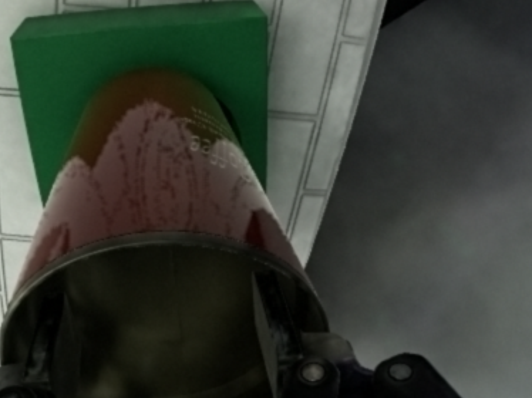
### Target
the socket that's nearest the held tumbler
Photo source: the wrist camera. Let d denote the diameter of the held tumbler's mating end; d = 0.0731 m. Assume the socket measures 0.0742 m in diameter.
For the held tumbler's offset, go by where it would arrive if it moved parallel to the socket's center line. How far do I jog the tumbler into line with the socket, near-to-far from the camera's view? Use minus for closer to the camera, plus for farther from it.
+12 mm

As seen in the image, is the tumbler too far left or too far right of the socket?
Too far left
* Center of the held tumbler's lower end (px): (152, 134)
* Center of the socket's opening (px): (167, 152)
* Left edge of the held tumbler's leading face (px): (81, 140)
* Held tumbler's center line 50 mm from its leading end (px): (155, 189)
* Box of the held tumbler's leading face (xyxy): [80, 65, 224, 196]
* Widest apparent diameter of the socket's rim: 150 px
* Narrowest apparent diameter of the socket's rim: 132 px
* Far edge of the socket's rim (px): (171, 213)
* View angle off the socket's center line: 28 degrees
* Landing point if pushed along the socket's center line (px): (152, 131)
